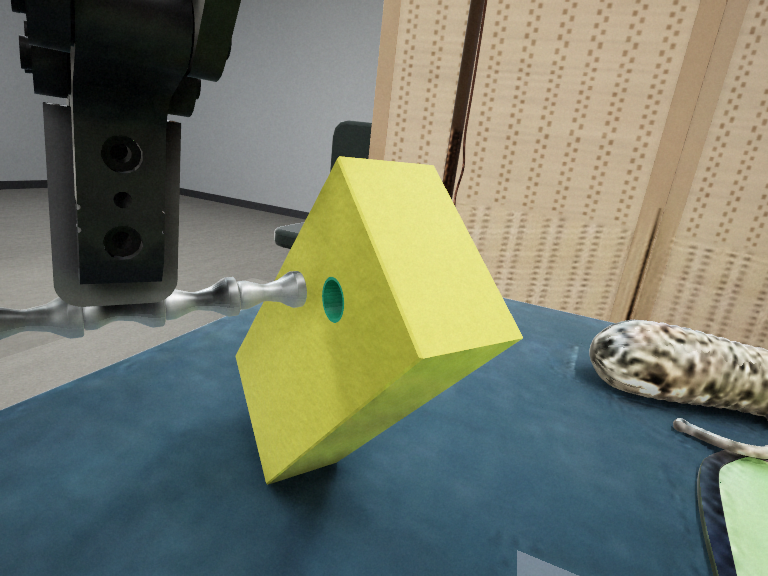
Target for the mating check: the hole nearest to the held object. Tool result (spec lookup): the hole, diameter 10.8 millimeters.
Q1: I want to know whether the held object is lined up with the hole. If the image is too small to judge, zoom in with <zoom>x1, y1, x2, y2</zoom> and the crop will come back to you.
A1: <zoom>140, 200, 360, 420</zoom>
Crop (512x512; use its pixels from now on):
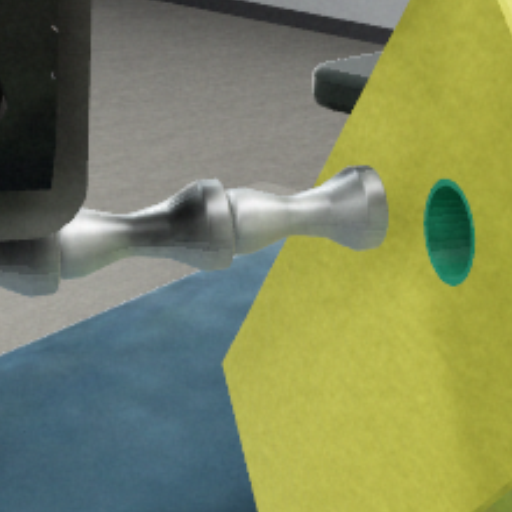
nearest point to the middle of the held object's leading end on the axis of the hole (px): (395,237)
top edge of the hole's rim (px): (444,185)
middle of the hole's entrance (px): (448,232)
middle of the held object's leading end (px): (373,206)
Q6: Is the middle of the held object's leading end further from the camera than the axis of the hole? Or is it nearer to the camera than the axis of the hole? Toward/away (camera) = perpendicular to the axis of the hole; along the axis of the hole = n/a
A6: further
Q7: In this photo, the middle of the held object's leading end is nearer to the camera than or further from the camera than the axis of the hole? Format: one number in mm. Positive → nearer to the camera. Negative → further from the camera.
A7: -5
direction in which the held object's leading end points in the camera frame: [0.83, -0.10, 0.55]
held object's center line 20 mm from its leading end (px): (197,225)
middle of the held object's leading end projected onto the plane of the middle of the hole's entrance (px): (424,202)
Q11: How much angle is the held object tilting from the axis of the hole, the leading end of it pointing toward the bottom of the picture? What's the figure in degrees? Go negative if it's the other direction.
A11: -1.4
